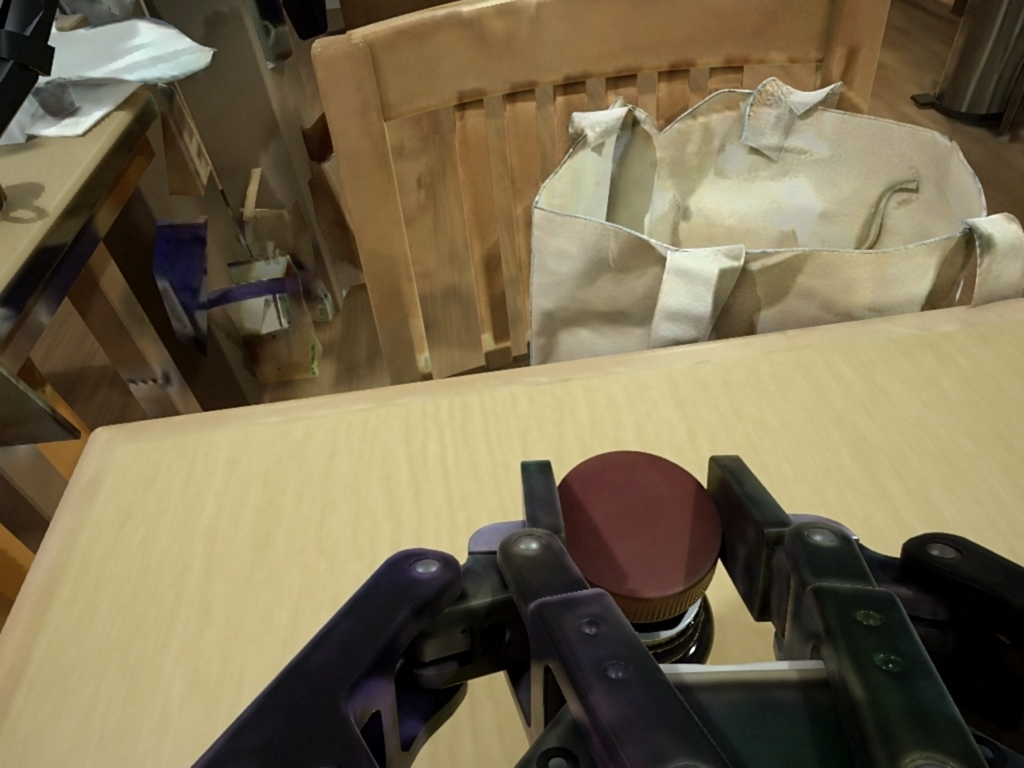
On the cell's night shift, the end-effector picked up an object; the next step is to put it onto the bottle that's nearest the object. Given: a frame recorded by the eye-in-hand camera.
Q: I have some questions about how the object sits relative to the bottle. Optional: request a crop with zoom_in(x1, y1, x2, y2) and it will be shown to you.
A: zoom_in(520, 420, 810, 710)
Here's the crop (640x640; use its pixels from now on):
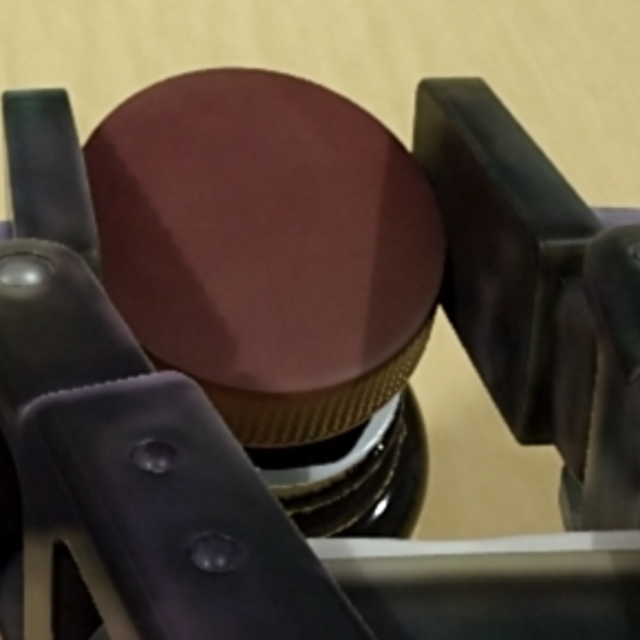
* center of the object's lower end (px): (242, 267)
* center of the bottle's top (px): (260, 350)
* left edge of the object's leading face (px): (57, 235)
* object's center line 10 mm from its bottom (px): (253, 218)
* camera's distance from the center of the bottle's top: 19.8 cm
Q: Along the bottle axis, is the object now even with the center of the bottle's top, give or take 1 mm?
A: no
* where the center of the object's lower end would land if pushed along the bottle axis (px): (233, 386)
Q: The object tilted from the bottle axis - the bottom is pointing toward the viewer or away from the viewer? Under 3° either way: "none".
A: none
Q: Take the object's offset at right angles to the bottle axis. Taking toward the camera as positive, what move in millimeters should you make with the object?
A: -5.5 mm
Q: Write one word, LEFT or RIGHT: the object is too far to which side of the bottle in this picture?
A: LEFT
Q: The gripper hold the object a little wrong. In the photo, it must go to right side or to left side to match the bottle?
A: Right side
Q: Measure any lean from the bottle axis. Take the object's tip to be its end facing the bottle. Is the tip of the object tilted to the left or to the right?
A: The tip is tilted to the left.
